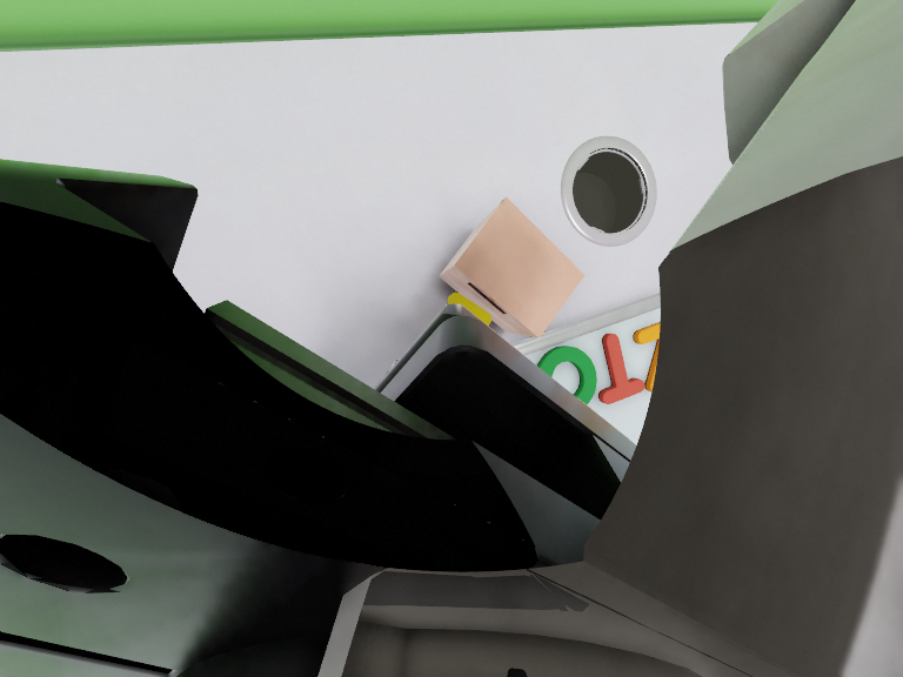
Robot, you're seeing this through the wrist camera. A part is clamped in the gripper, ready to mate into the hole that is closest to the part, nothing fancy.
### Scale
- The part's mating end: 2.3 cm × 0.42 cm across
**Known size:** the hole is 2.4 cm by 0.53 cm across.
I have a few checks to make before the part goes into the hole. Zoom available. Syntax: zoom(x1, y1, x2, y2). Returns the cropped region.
zoom(410, 230, 530, 350)
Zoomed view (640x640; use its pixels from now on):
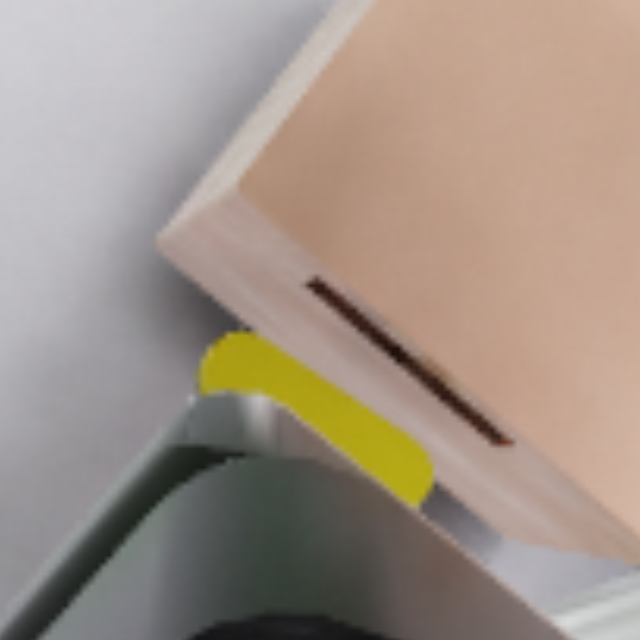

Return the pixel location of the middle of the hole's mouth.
x=410, y=365

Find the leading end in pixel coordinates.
x=339, y=392

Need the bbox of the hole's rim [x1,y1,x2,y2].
[301, 276, 519, 447]

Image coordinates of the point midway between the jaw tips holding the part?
x=224, y=571

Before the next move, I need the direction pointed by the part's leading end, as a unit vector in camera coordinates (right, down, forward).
[0.52, -0.82, 0.23]

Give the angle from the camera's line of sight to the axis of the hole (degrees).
76

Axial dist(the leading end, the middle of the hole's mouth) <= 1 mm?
no

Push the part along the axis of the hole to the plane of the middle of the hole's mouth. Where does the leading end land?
x=380, y=336

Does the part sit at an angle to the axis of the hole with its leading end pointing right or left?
left

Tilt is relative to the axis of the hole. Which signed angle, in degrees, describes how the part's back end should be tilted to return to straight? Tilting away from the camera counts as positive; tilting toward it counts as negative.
+11°

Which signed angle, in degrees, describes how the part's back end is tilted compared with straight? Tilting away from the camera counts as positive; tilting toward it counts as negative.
-11°

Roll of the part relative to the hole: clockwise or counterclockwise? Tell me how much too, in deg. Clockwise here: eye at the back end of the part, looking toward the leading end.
7° counterclockwise

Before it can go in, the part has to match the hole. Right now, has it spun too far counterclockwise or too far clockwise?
counterclockwise
